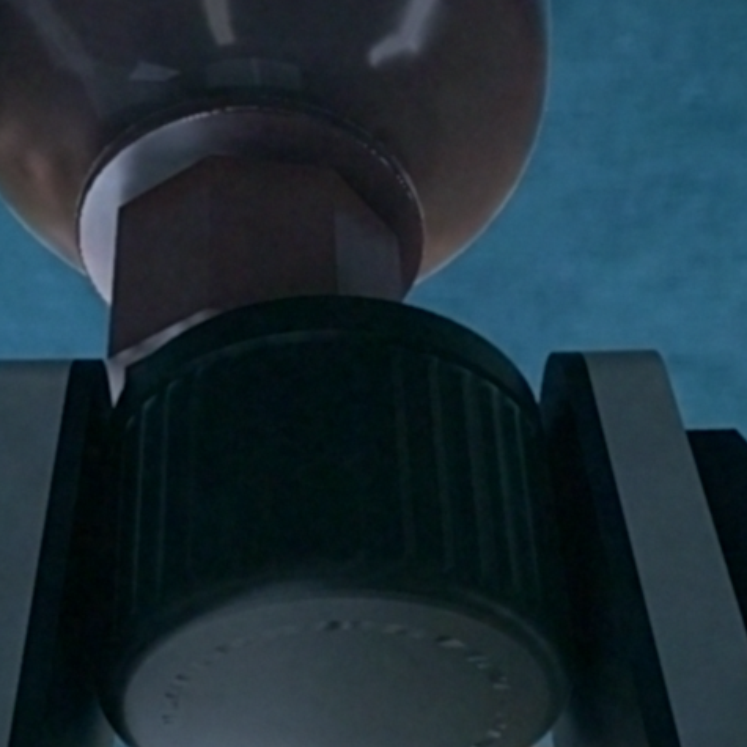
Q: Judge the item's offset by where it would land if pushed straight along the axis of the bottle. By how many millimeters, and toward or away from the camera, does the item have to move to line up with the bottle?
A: 11 mm away from the camera.

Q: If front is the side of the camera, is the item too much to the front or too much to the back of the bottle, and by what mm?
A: Too much to the front, 11 mm.

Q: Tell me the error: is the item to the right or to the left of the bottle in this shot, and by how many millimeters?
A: To the right, 5 millimeters

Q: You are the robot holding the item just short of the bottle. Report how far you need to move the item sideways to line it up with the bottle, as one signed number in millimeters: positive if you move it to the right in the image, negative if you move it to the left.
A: -5 mm

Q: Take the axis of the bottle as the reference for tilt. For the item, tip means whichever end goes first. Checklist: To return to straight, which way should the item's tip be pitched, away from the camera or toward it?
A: The tip should be pitched 2.6° toward the camera.

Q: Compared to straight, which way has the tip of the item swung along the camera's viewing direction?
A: Away from the camera
